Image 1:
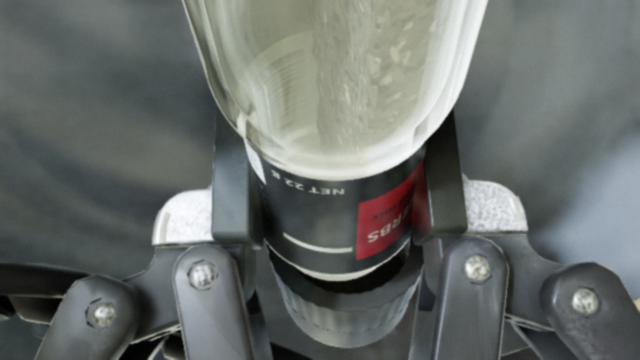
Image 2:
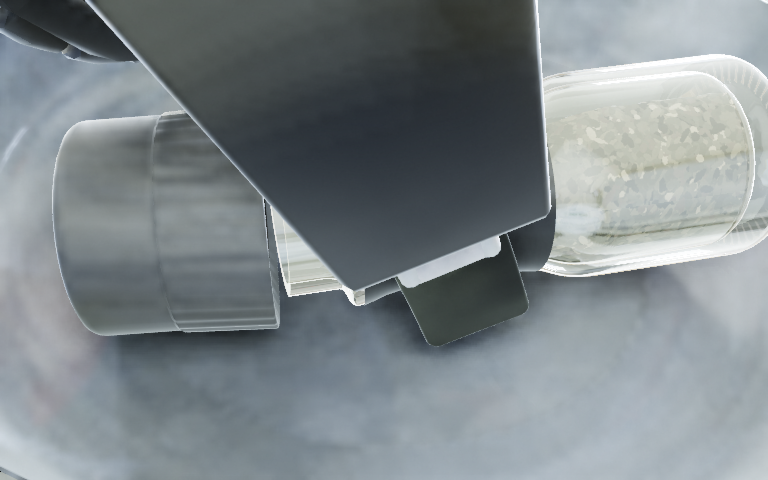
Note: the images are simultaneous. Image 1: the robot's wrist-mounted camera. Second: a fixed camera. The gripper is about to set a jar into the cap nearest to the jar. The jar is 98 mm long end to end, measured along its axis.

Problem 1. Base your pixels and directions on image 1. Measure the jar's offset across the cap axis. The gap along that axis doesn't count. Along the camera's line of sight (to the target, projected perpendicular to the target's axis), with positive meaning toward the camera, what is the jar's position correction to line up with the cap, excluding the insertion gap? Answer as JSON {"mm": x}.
{"mm": 2.3}
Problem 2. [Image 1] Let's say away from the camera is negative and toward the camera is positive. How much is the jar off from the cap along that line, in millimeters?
-2.3 mm
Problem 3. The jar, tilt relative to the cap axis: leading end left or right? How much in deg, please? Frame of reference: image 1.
Right, 0.1 degrees
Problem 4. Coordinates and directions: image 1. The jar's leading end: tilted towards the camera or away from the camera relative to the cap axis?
Away
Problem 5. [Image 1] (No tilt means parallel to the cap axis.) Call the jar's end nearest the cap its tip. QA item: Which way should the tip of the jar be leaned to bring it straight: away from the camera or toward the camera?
The tip should be leaned 4.2° toward the camera.
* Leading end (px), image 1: (336, 223)
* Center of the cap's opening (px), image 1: (347, 233)
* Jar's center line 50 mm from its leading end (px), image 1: (336, 99)
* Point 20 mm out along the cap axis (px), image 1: (349, 190)
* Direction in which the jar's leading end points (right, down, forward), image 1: [0.03, 0.54, 0.84]
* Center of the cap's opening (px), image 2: (269, 215)
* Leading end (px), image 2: (277, 216)
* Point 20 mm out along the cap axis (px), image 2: (369, 208)
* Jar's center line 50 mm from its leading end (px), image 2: (514, 184)
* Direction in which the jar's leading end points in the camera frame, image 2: [-0.99, 0.14, -0.09]
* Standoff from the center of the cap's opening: 1.4 mm
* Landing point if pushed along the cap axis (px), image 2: (270, 217)
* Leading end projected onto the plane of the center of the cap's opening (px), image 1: (336, 226)
